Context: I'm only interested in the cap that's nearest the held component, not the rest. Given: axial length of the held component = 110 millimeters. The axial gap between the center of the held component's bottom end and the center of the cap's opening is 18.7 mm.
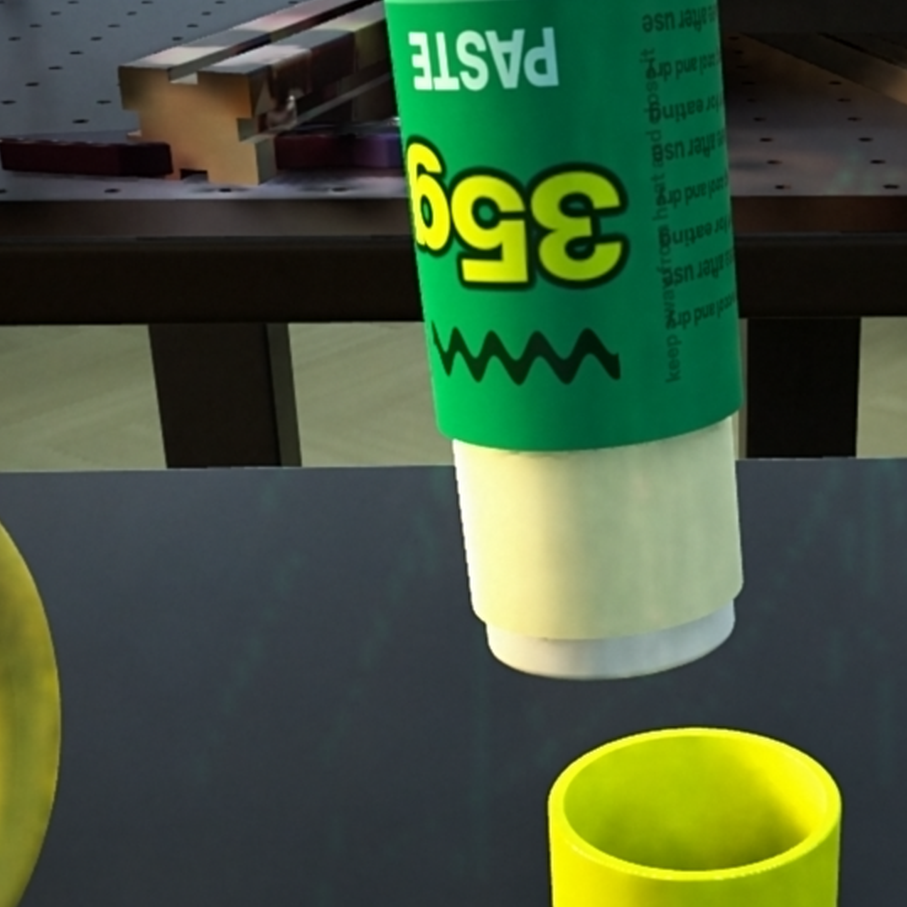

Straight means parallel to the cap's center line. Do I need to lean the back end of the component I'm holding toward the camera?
Yes.

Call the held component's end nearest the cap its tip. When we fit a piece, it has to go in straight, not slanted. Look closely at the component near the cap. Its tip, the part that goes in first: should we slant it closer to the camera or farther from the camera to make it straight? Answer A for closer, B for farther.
B

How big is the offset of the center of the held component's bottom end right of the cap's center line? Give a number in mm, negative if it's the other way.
-8

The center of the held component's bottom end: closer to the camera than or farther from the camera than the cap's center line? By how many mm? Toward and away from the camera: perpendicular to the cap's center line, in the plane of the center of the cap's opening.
1 mm farther

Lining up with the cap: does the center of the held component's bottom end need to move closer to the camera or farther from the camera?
closer

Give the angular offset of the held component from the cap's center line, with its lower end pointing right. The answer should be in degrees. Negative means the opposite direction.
4
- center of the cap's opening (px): (694, 799)
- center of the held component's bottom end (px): (613, 636)
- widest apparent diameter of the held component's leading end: 245 px
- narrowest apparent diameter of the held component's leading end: 87 px
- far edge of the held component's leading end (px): (615, 594)
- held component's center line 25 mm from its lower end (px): (589, 395)
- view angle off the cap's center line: 59°
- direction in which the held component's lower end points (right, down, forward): [0.06, 0.93, 0.36]
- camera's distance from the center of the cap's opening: 20.6 cm
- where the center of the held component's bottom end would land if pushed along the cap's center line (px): (617, 794)
